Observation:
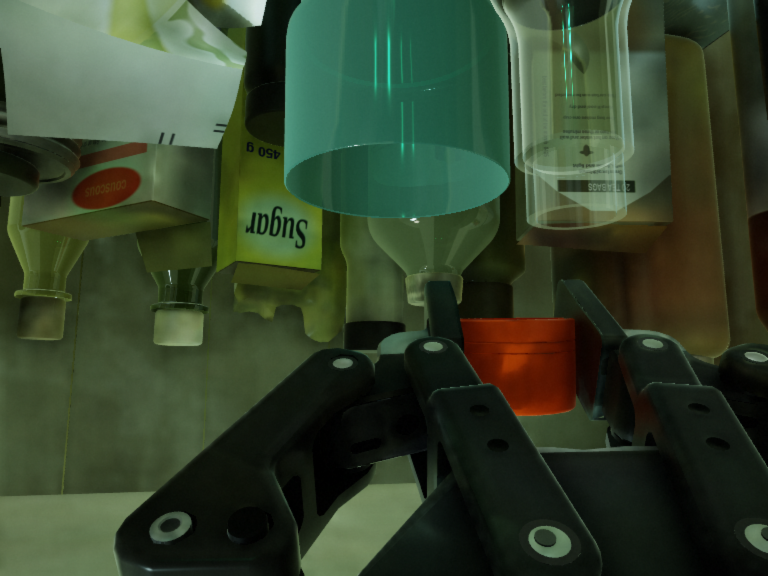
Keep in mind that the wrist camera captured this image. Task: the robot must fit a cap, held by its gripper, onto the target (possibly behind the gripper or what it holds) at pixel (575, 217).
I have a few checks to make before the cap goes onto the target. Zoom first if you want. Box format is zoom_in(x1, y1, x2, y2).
zoom_in(320, 120, 690, 490)
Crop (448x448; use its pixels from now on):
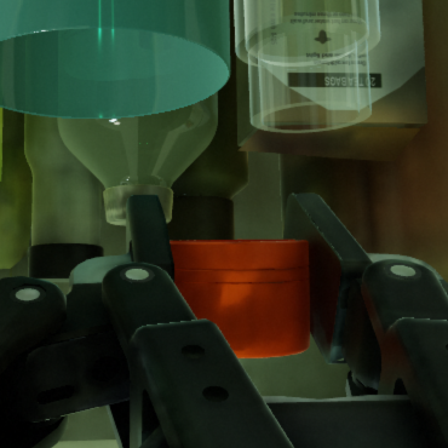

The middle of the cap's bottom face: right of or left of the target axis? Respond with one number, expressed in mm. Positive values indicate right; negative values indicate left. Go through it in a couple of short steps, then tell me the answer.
Leading end at (231, 240), target at (309, 118)
Gap along the axis ≈ 28.2 mm
Pushed straight on, it lands at (227, 113)
Its miss has a component of 81.9 px left
Scale that way ≈ 4.65 px/mm
Offset = 81.9 / 4.65 = 17.6 mm
So: -17.6

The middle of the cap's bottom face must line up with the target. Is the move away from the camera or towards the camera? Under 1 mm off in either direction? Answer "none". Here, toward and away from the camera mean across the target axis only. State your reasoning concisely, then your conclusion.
Leading end at (231, 240), target at (309, 118)
Gap along the axis ≈ 28.2 mm
Pushed straight on, it lands at (227, 113)
Its miss has a component of 10.2 px towards the camera
Scale that way ≈ 1.21 px/mm
Offset = 10.2 / 1.21 = 8.4 mm
So: Away

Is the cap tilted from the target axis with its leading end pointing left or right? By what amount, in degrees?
1° right

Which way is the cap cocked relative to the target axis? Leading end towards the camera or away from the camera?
Towards

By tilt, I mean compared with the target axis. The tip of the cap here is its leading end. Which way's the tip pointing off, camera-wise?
Toward the camera.
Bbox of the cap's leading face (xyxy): [157, 239, 308, 242]
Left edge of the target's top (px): (249, 122)
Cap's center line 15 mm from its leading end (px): (232, 311)
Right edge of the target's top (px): (371, 114)
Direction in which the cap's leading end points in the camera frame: [-0.01, -1.00, 0.04]
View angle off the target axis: 75°
